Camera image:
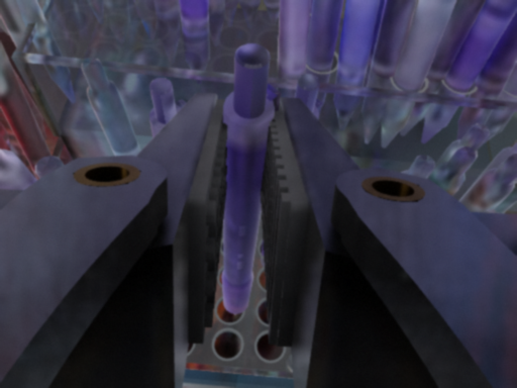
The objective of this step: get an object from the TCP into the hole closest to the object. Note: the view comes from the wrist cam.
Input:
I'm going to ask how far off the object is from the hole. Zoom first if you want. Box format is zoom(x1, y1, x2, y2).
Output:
zoom(180, 250, 290, 360)
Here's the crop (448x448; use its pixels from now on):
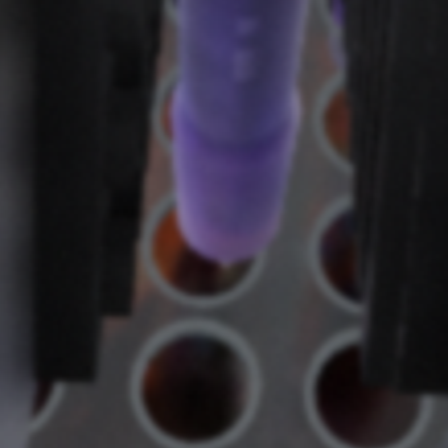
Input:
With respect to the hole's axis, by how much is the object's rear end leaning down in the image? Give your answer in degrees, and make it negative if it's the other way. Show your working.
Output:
Bottom at [225, 258]
50 mm back along its center line: [237, 83]
If it were straight, that would be at [234, 104]
The difference has a component of 21.5 px up in the image
At about 11.37 px/mm, that's 21.5 / 11.37 = 1.9 mm
Its rear end leans asin(1.9 / 50) = 2° that way, so its bottom points down in the image
=> -2
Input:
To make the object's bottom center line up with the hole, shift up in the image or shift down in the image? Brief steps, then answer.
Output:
Bottom at [225, 258], hole at [204, 243]
Gap along the axis ≈ 3.1 mm
Pushed straight in, it lands at [225, 266]
Its miss has a component of 22.7 px down in the image
Scale that way ≈ 9.18 px/mm
Offset = 22.7 / 9.18 = 2.5 mm
=> Up
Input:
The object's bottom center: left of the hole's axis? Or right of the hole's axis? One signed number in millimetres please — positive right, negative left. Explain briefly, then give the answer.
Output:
Bottom at [225, 258], hole at [204, 243]
Gap along the axis ≈ 3.1 mm
Pushed straight in, it lands at [225, 266]
Its miss has a component of 21.6 px right
Scale that way ≈ 9.2 px/mm
Offset = 21.6 / 9.2 = 2.3 mm
=> 2.3
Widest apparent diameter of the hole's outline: 107 px
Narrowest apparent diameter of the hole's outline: 104 px
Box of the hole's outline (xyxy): [151, 191, 257, 296]
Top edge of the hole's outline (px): [206, 190]
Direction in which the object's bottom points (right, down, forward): [-0.06, 0.52, 0.85]
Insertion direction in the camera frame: [-0.06, 0.48, 0.87]
